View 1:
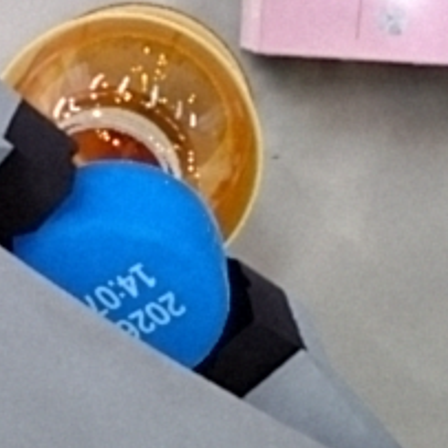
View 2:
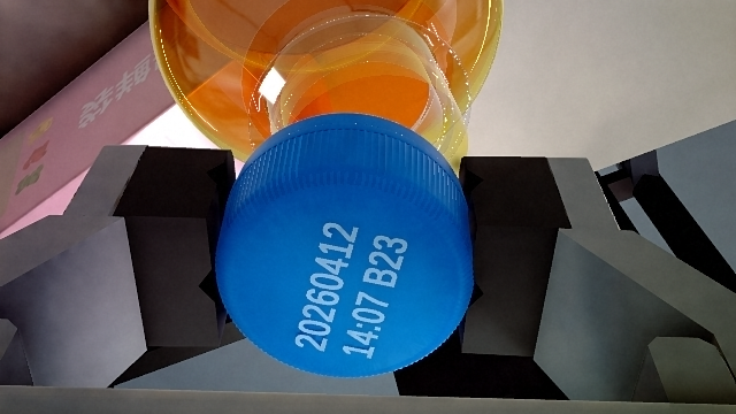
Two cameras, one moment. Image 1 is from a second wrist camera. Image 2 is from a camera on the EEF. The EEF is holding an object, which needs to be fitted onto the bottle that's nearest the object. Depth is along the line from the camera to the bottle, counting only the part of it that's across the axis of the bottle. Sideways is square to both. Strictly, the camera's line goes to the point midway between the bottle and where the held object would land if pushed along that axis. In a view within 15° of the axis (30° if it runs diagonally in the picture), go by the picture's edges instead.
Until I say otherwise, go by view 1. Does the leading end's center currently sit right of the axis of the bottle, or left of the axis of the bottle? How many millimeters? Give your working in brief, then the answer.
Leading end at (115, 252), bottle at (99, 195)
Gap along the axis ≈ 16.8 mm
Pushed straight on, it lands at (125, 217)
Its miss has a component of 32.2 px right
Scale that way ≈ 6.36 px/mm
Offset = 32.2 / 6.36 = 5.1 mm
=> right, 5.1 mm
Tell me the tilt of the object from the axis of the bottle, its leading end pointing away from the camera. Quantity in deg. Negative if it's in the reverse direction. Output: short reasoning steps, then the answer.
Leading end at (115, 252)
10 mm back along its center line: (112, 297)
If it were straight, that would be at (107, 279)
The difference has a component of 16.2 px farther from the camera
At about 7.55 px/mm, that's 16.2 / 7.55 = 2.1 mm
Its tail end leans asin(2.1 / 10) = 12° that way, so its leading end points closer to the camera
=> -12
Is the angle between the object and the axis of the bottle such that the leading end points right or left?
left
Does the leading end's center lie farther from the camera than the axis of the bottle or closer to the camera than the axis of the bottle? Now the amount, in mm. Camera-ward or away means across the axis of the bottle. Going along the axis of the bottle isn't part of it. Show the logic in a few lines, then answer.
View 1: leading end at (115, 252), bottle at (99, 195)
View 2: leading end at (348, 217), bottle at (366, 133)
Let g be the gap along the axis, d the offset away from view 1's camera, and s the offset to the right in view 1
s ≈ 5.1 mm
In view 1 it looks 6.0 mm out along the axis: 0.28 g + 0.96 d - 0.08 s = 6.0
In view 2 it looks 8.8 mm out along the axis: 0.6 g - 0.8 d + 0.04 s = 8.8
Solving: g = 16.7 mm, d = 1.8 mm
=> farther, 1.8 mm
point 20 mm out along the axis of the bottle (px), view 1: (80, 233)
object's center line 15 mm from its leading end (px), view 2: (342, 293)
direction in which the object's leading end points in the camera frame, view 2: [0.02, -0.52, 0.85]
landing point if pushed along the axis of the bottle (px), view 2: (327, 136)
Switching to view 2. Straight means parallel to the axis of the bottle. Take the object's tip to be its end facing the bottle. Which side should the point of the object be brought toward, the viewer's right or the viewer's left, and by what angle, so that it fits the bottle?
The viewer's left, 10°
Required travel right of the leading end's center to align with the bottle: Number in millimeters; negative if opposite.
5.2
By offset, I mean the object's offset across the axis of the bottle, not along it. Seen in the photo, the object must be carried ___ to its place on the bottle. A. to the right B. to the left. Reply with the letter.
A
